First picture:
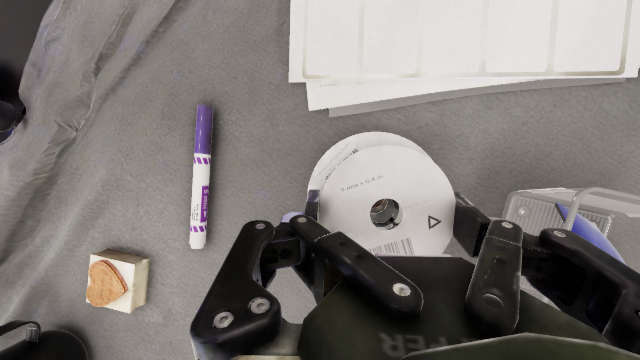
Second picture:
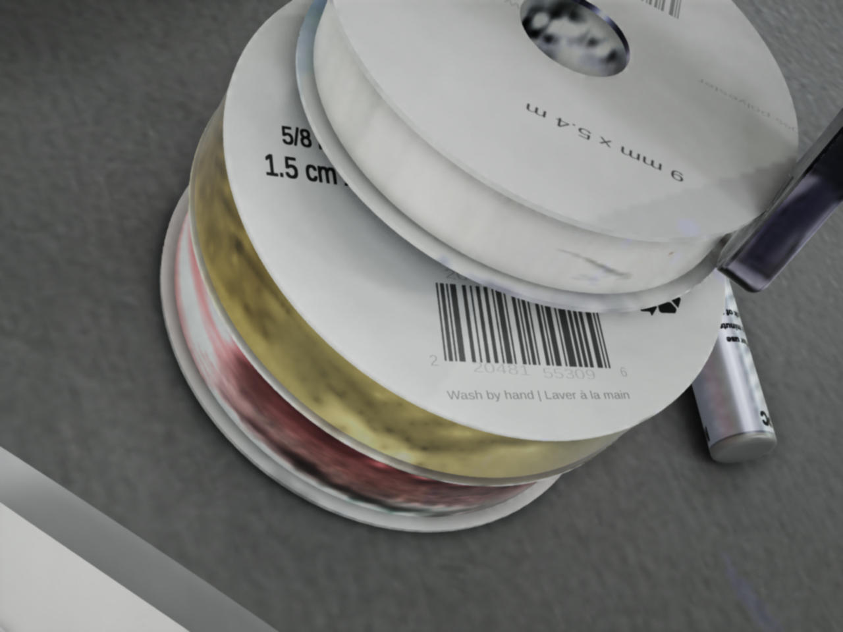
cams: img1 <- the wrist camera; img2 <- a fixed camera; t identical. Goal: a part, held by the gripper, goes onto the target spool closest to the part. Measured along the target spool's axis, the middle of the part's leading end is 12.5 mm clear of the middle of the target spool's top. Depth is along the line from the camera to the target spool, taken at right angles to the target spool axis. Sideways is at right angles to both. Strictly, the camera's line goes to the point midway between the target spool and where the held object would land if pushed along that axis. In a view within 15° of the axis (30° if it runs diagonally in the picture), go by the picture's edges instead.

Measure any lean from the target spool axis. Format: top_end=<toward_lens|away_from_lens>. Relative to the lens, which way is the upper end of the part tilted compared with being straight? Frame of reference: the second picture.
top_end=away_from_lens
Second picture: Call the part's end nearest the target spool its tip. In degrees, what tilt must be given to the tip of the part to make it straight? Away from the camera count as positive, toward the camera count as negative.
+3°
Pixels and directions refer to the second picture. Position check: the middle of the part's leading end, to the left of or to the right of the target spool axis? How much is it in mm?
3 mm left
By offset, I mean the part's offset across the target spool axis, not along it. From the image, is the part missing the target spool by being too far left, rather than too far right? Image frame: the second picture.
Yes
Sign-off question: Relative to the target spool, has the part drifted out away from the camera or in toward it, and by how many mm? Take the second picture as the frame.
Out away from the camera, 4 mm
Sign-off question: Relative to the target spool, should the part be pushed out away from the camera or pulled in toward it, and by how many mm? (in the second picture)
In toward the camera, 4 mm
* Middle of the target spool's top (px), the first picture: [373, 200]
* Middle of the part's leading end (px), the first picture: [379, 208]
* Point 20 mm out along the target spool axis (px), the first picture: [376, 204]
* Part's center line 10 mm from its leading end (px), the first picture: [382, 211]
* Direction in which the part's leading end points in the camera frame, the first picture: [0.04, -0.10, 0.99]
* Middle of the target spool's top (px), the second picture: [496, 181]
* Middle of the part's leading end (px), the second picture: [526, 116]
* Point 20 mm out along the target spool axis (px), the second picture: [551, 111]
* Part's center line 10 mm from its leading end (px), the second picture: [552, 74]
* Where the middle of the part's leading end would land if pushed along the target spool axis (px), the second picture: [493, 159]
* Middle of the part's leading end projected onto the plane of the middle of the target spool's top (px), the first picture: [377, 205]
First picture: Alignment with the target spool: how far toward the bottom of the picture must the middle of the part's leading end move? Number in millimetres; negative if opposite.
-4
